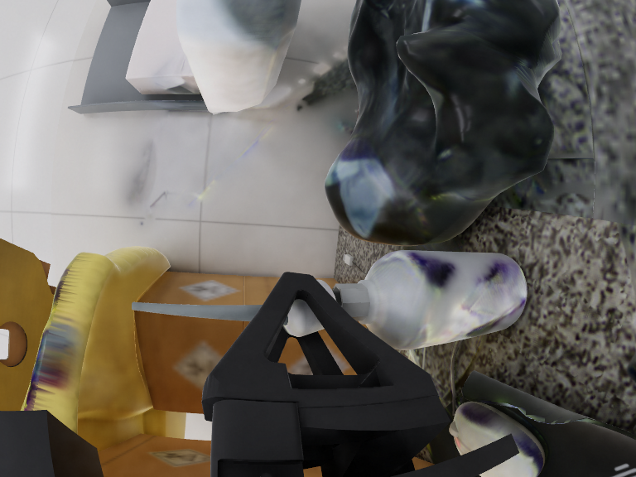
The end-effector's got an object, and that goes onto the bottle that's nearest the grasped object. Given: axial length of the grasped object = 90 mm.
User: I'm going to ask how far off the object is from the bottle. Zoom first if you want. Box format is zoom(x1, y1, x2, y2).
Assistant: zoom(200, 190, 380, 370)
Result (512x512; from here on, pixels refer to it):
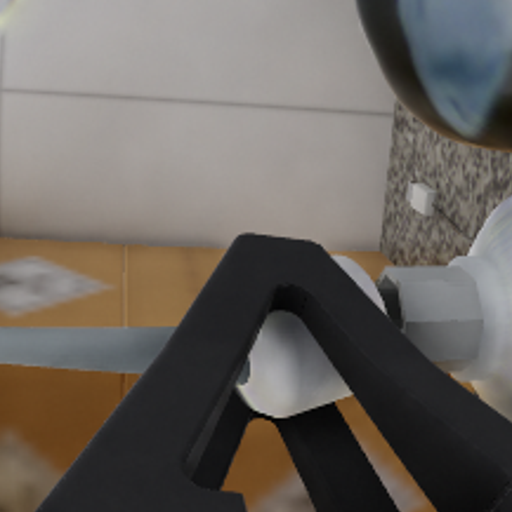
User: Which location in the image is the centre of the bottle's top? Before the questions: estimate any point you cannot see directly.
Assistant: [386, 321]
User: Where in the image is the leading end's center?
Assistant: [347, 322]
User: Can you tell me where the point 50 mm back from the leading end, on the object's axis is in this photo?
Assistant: [78, 393]
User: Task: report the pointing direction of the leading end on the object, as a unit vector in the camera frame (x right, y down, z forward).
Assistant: [0.82, -0.11, 0.57]
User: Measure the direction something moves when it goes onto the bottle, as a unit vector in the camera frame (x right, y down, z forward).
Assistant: [0.96, 0.05, 0.26]
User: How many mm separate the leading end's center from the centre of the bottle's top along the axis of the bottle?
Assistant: 7.4 mm
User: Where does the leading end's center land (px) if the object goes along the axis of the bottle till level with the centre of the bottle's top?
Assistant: [386, 322]
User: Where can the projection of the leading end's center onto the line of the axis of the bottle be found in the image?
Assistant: [347, 322]
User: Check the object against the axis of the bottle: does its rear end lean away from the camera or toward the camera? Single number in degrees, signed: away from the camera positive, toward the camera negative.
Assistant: -17
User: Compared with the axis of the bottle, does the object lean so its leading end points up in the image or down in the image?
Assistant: Up
